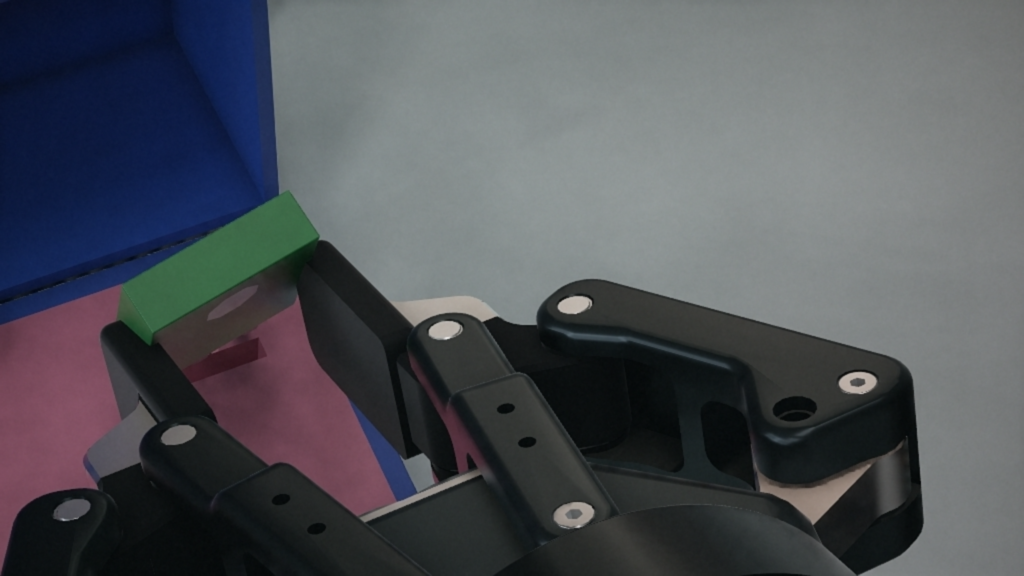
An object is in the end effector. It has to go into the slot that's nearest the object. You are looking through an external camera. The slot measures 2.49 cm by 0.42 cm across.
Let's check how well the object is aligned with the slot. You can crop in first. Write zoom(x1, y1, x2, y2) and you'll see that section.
zoom(0, 100, 380, 480)
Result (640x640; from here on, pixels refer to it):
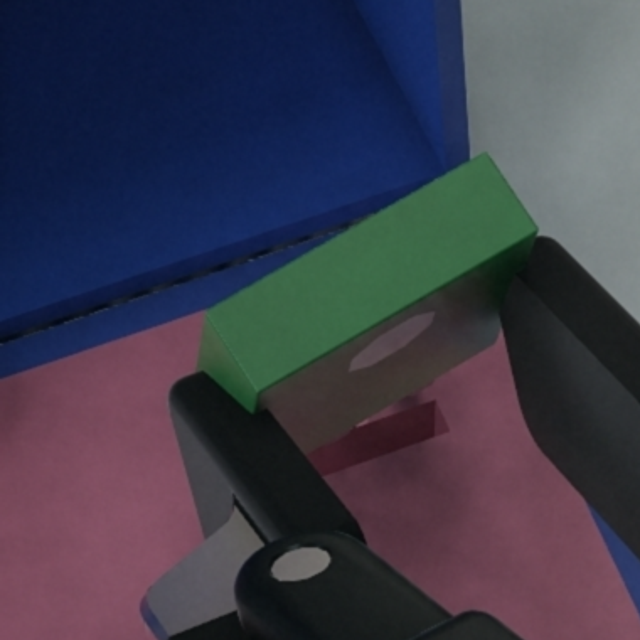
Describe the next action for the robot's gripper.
Tilt the object's tail end 5 degrees left and 12 degrees away from the camera, pivoting on its bottom. Twist it 11 degrees clockwise, as seen from its tail end. Shift the object 2 mm towards the camera. Then push it straight in.
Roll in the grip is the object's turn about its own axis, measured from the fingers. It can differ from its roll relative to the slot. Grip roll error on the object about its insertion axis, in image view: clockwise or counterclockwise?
counterclockwise
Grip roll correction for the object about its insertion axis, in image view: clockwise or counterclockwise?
clockwise
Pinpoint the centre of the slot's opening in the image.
[329, 455]
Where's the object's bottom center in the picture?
[327, 438]
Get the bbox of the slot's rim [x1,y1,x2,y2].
[210, 404, 445, 508]
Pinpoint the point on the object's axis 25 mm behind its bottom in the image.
[347, 365]
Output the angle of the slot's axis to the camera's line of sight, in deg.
27
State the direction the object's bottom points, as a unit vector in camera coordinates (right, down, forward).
[-0.20, 0.31, 0.93]
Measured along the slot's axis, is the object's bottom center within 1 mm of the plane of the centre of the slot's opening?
Yes
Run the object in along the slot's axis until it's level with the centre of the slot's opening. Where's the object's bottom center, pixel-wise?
[327, 440]
